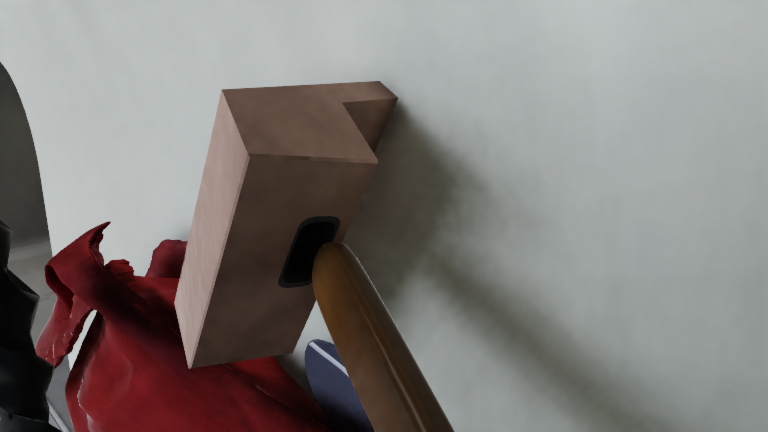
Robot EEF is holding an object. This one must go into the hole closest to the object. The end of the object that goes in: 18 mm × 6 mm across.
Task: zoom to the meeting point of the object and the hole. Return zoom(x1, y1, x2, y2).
zoom(190, 162, 460, 432)
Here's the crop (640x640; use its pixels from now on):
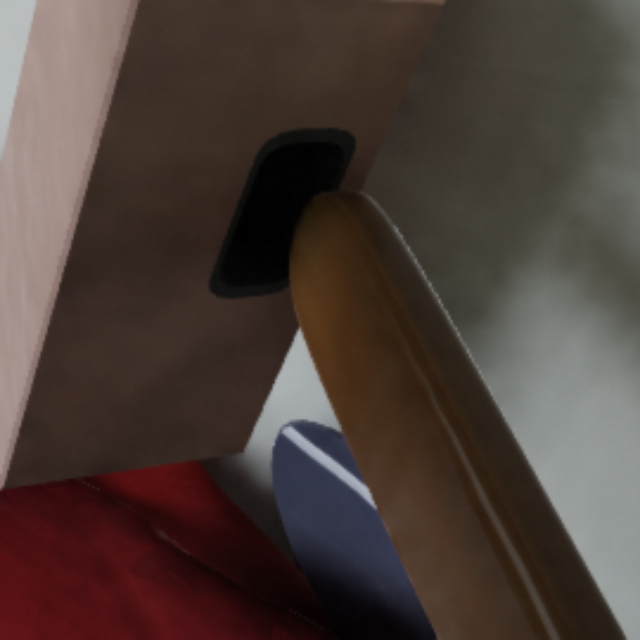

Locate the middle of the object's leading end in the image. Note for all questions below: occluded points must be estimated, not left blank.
(316, 217)

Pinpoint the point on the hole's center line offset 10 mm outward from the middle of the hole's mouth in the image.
(312, 291)

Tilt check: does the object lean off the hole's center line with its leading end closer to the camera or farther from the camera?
Farther

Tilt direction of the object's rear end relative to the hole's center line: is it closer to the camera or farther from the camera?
Closer

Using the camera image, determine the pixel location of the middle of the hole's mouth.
(280, 217)

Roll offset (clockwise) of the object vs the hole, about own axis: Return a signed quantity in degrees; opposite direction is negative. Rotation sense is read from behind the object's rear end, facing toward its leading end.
-1.7

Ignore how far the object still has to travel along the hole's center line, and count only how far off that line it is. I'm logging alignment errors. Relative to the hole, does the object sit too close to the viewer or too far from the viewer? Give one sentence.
It sits too far from the viewer.

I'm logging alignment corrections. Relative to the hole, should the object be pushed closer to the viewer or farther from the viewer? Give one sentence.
It should be pushed closer to the viewer.

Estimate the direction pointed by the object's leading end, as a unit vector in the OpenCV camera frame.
[-0.40, -0.63, 0.67]

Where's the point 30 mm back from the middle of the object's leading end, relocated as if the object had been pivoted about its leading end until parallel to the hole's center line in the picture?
(428, 461)

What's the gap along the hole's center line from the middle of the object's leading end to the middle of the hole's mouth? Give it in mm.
1 mm
